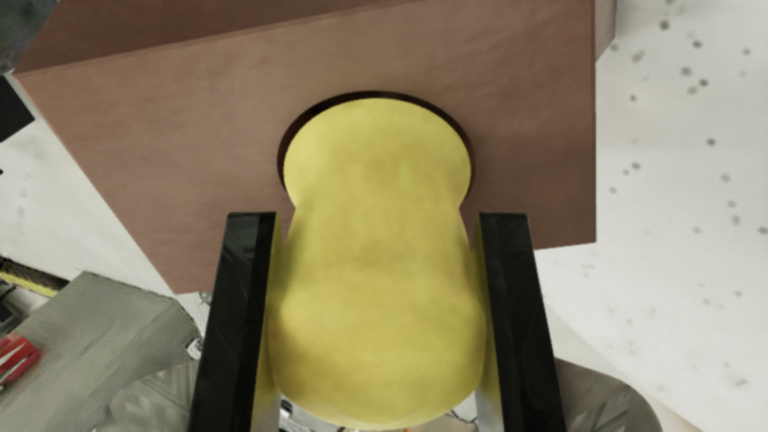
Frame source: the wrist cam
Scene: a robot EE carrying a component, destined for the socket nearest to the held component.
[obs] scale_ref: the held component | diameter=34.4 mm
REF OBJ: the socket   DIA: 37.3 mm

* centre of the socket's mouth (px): [376, 171]
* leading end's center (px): [377, 175]
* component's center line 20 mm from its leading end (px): [377, 252]
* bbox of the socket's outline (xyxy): [277, 90, 475, 236]
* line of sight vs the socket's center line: 43°
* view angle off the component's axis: 39°
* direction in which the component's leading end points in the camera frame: [-0.01, -0.67, 0.74]
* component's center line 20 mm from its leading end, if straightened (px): [373, 259]
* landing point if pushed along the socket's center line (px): [377, 168]

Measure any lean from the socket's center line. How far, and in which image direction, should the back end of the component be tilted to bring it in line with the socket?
2° to the left

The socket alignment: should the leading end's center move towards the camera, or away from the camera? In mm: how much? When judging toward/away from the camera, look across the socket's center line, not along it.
0.7 mm away

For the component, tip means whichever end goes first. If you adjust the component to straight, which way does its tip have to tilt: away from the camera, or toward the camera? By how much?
Toward the camera, 5 degrees

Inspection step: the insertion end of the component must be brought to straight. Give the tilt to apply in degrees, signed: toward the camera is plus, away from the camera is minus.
5°
